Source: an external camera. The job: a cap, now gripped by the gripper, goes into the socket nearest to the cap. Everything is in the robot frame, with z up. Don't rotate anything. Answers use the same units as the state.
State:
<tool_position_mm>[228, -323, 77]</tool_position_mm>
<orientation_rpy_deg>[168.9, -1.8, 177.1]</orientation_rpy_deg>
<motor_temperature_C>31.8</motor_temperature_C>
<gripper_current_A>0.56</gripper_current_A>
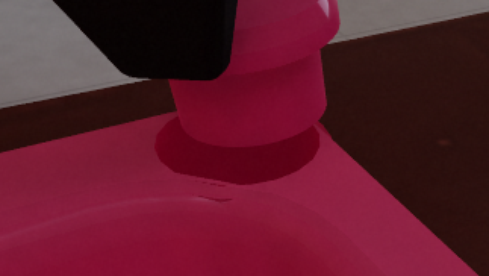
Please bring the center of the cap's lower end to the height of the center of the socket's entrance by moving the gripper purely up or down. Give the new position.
[228, -323, 74]
